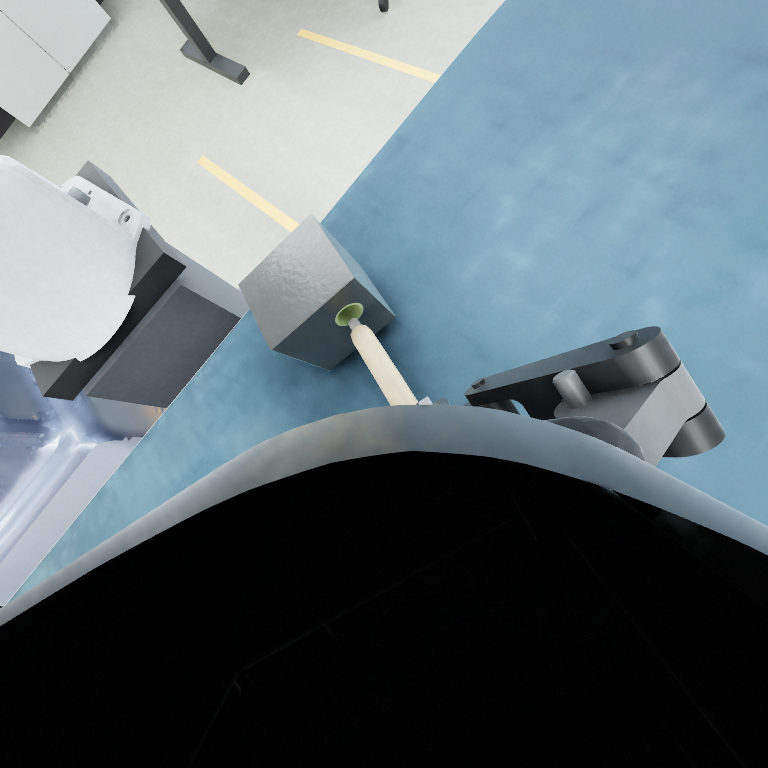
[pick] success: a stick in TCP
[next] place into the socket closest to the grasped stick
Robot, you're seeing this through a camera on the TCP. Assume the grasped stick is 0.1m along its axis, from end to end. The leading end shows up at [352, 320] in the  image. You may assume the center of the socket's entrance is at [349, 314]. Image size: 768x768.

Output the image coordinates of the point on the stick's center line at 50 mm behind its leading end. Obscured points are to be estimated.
[396, 392]
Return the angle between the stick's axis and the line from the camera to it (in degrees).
60 degrees
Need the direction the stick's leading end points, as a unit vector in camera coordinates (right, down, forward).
[-0.50, -0.81, 0.31]
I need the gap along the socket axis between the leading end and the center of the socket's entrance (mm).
2.7 mm
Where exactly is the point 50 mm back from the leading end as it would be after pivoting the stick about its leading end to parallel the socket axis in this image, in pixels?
[396, 390]
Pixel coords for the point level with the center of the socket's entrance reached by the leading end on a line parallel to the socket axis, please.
[349, 316]
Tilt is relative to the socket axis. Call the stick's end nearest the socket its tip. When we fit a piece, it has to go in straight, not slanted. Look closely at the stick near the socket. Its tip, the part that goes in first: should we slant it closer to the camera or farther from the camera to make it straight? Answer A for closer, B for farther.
B
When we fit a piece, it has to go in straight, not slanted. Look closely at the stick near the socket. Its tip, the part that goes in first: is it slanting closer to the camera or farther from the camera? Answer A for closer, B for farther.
A
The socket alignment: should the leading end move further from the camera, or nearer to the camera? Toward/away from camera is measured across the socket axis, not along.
Nearer
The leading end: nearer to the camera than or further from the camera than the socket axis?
Further
